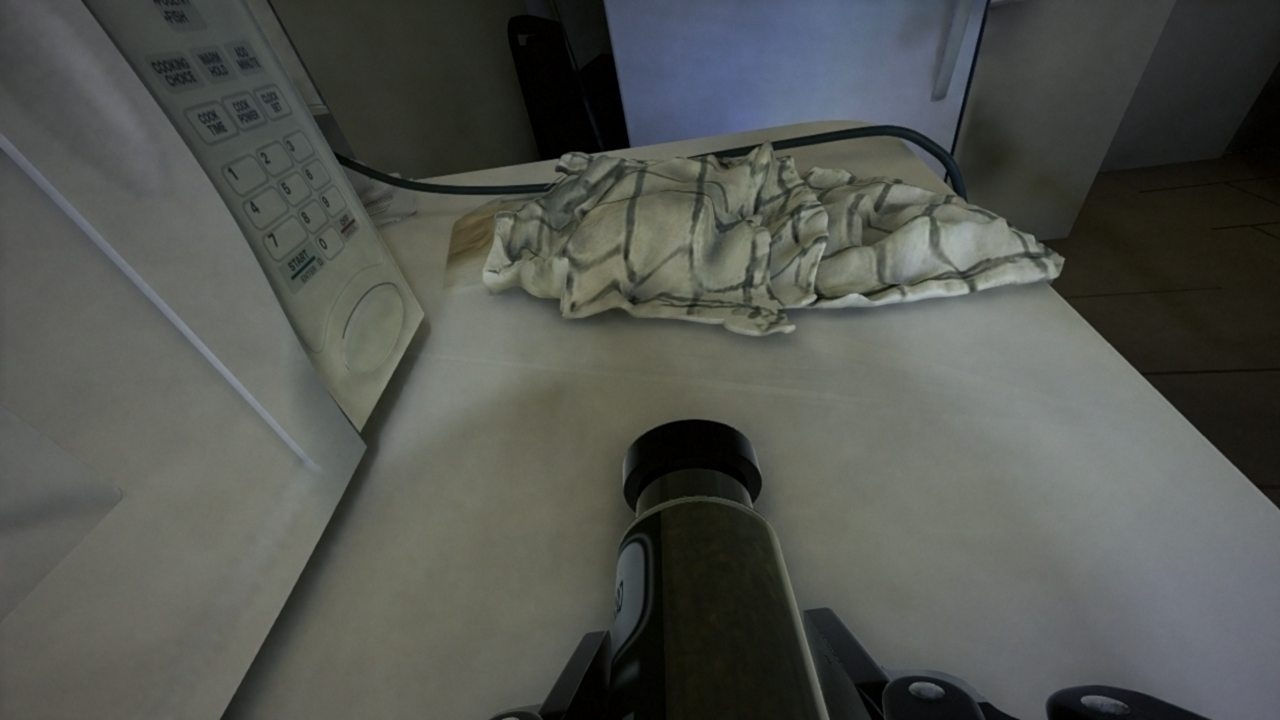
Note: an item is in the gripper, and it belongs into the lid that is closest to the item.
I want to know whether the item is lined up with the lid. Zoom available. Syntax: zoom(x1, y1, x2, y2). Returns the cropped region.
zoom(570, 290, 1000, 720)
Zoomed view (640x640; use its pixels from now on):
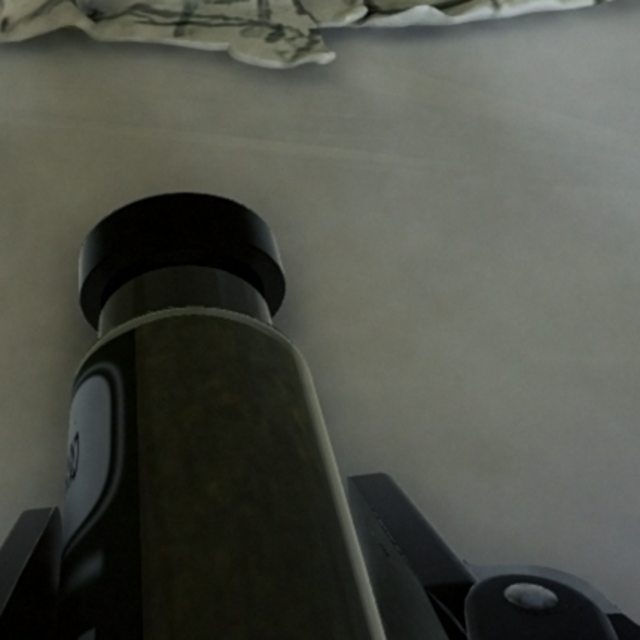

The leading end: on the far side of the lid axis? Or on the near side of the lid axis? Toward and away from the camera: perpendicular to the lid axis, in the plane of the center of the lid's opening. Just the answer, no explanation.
near side

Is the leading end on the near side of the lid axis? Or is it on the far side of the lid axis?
near side

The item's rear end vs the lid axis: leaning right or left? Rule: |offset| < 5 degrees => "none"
none

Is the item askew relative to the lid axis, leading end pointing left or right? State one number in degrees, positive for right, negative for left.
1

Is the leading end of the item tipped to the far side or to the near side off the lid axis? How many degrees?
far side, 9 degrees

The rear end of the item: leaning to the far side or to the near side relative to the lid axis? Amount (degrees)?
near side, 9 degrees

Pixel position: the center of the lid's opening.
(182, 300)

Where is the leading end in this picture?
(184, 327)

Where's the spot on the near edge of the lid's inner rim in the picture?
(176, 250)

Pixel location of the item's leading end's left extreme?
(100, 334)

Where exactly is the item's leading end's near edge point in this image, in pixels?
(176, 265)

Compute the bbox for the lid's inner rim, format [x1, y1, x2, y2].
[101, 250, 263, 343]

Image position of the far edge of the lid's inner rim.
(187, 343)

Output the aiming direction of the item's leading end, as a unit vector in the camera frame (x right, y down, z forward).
[0.02, -0.52, 0.85]

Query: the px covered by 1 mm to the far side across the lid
2.7

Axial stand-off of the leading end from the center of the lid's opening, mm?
8.3 mm

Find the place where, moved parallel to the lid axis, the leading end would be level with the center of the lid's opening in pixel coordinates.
(179, 292)
